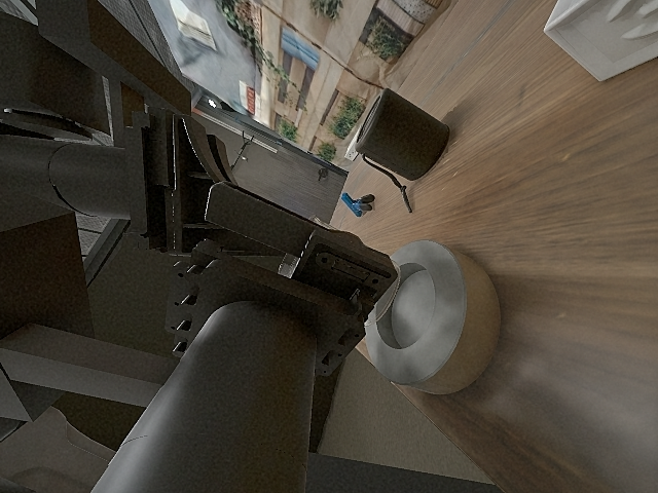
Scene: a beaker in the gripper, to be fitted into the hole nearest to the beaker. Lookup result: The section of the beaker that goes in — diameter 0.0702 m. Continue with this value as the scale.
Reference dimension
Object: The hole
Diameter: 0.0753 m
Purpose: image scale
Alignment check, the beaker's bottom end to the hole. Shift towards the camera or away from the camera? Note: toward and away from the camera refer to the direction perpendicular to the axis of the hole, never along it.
towards
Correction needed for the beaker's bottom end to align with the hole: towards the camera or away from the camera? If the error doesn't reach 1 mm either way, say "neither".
towards
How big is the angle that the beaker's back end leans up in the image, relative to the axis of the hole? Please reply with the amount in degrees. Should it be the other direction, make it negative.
8
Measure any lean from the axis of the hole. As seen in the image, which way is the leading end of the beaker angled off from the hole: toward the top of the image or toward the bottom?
bottom
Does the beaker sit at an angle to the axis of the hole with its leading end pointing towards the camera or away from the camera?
towards
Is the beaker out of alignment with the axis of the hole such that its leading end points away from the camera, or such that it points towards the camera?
towards
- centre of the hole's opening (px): (400, 302)
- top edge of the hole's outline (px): (412, 262)
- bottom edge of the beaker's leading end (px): (365, 325)
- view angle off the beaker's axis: 70 degrees
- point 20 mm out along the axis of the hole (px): (380, 295)
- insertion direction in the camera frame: [0.90, 0.38, 0.20]
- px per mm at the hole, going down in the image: 1.1
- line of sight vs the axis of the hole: 54 degrees
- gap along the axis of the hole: 7.4 mm
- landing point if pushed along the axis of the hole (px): (386, 296)
